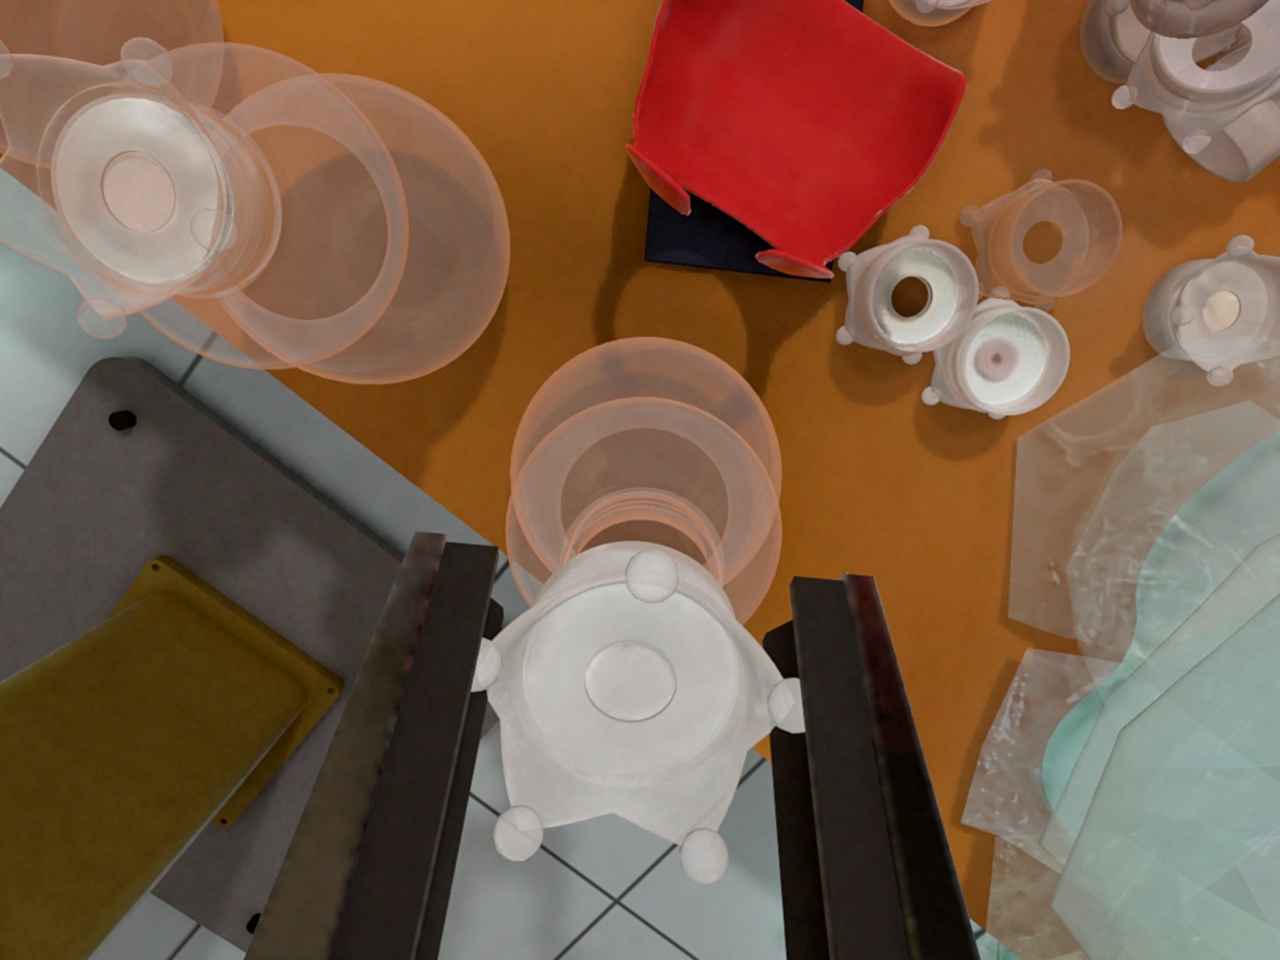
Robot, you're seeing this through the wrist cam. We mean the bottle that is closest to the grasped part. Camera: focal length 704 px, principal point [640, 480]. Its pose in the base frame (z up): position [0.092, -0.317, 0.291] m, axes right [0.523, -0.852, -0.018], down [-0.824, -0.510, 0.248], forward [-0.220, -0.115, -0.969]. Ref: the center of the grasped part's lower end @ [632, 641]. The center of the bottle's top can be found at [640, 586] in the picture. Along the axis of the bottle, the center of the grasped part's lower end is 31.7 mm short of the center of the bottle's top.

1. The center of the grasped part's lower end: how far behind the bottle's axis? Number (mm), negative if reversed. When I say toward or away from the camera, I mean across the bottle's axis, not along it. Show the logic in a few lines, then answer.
Leading end at [632, 641], bottle at [640, 586]
Gap along the axis ≈ 31.7 mm
Pushed straight on, it lands at [636, 575]
Its miss has a component of 11.1 px toward the viewer
Scale that way ≈ 4.11 px/mm
Offset = 11.1 / 4.11 = 2.7 mm
=> -2.7

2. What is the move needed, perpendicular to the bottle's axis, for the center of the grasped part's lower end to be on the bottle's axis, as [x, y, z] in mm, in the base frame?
[-1.9, -2.2, 0.0]

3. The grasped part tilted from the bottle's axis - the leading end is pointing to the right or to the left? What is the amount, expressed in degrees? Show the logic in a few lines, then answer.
Leading end at [632, 641]
30 mm back along its center line: [628, 737]
If it were straight, that would be at [626, 740]
The difference has a component of 2.1 px to the right
At about 7.07 px/mm, that's 2.1 / 7.07 = 0.3 mm
Its rear end leans asin(0.3 / 30) = 1° that way, so its leading end points to the left
=> Left, 1°

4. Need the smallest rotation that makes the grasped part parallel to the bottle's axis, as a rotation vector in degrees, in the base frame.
[0, -1, 0]

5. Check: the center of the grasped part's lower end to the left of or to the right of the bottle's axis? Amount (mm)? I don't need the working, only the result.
Left, 1.0 mm

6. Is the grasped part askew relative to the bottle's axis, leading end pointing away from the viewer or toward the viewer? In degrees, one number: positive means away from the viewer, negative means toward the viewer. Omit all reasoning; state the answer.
+1

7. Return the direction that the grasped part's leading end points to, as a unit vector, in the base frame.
[-0.02, 0.00, -1.00]

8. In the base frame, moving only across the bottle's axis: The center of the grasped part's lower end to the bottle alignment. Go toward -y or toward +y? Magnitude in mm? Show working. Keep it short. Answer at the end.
Move to the right ≈ 1.0 mm, along [0.48, -0.88, 0.00]
Move away from the viewer ≈ 2.7 mm, along [-0.88, -0.48, 0.00]
y: 1.0 × -0.88 + 2.7 × -0.48 = -2.2 mm
=> -y, 2.2 mm

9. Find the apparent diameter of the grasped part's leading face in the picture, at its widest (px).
211 px

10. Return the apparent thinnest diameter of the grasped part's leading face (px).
193 px

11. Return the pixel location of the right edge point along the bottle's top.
[721, 591]

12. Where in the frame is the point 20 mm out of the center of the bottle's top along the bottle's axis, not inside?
[638, 626]

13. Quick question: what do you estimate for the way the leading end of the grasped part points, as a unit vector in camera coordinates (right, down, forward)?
[0.01, -0.23, 0.97]
